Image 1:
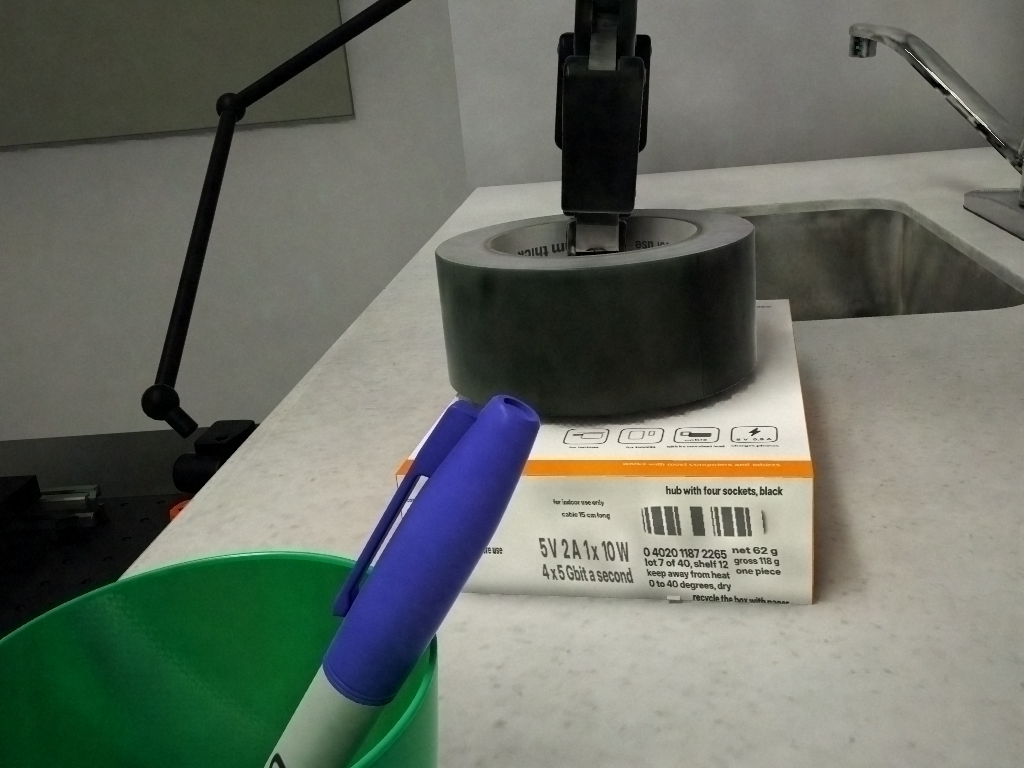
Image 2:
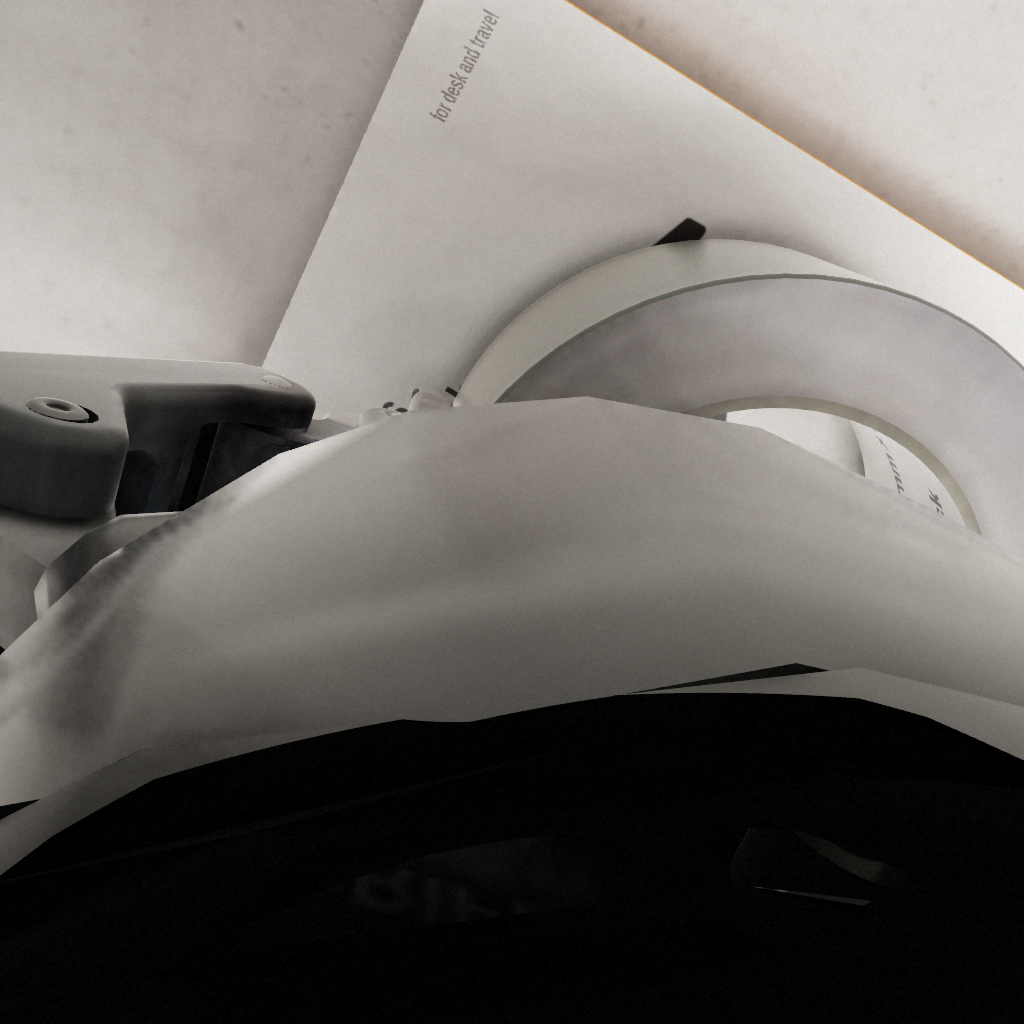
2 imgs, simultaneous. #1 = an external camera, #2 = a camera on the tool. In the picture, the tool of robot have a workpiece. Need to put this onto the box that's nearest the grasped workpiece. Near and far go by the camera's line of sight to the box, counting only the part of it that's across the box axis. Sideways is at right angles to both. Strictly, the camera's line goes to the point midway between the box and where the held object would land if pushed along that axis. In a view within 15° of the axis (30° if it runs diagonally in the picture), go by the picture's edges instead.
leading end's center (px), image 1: [600, 363]
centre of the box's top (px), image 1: [629, 369]
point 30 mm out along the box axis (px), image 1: [625, 294]
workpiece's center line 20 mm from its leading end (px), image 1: [597, 313]
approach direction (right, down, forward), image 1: [0.09, 0.94, 0.32]
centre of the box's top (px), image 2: [713, 464]
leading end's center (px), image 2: [692, 512]
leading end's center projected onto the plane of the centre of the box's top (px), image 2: [690, 506]
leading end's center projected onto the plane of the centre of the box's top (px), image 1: [600, 371]
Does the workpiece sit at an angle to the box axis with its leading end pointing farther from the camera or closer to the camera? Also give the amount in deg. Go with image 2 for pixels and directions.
1° farther
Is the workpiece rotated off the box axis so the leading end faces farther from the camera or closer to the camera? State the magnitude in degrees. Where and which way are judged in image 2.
1° farther
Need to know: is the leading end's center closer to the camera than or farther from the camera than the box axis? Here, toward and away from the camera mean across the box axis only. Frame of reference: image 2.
farther
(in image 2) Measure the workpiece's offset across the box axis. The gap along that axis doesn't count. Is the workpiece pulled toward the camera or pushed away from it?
pushed
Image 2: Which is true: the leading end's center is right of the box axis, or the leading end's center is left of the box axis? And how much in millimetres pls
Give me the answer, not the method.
9 mm left
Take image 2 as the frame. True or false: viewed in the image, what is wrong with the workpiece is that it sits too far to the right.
False
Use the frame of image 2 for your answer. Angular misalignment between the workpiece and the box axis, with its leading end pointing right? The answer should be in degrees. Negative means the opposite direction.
0
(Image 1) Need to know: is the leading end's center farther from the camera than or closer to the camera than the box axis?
farther
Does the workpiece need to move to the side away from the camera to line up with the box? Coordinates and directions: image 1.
No
